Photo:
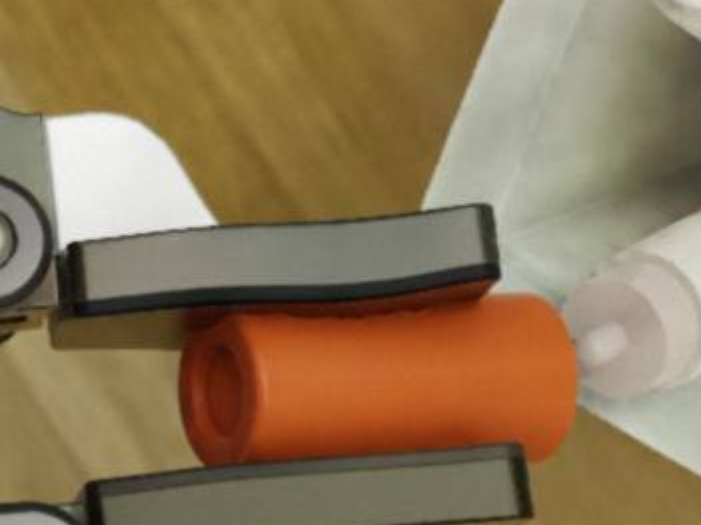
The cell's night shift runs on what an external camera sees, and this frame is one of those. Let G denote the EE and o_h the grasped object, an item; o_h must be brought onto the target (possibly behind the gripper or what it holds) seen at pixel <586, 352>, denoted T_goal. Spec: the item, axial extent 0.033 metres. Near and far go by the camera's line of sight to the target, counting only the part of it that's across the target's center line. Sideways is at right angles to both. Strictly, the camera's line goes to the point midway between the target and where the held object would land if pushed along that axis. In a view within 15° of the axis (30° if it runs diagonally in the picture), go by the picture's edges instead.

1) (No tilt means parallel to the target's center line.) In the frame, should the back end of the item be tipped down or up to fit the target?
down

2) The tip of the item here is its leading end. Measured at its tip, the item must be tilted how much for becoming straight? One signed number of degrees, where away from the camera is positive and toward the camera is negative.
+25°
